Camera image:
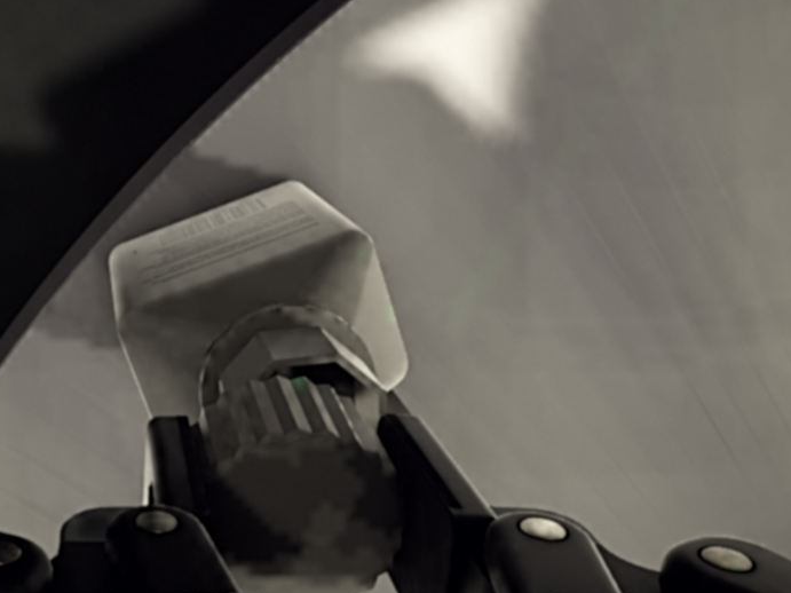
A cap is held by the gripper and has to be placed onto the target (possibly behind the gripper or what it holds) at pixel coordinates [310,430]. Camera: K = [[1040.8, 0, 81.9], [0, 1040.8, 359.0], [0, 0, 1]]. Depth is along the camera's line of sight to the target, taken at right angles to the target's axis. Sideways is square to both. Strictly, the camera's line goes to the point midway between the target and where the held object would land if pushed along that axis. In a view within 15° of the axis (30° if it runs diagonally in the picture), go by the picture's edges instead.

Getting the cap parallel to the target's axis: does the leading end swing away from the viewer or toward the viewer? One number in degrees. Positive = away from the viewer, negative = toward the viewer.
4

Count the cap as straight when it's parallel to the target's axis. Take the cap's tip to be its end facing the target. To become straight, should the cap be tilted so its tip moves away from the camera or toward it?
It should be tilted so its tip moves away from the camera.

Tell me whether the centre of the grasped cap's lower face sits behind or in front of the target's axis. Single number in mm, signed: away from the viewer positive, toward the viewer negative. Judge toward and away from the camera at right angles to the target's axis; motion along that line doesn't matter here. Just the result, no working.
1.1

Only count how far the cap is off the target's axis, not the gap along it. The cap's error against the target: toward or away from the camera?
Away

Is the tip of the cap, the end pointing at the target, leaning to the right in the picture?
Yes
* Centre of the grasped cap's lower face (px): (276, 468)
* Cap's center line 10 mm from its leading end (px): (287, 499)
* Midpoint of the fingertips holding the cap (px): (277, 467)
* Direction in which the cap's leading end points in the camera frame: [0.00, -0.38, 0.92]
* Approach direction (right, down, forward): [0.00, -0.31, 0.95]
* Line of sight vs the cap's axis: 30°
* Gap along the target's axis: 5.4 mm
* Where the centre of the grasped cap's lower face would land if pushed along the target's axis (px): (270, 455)
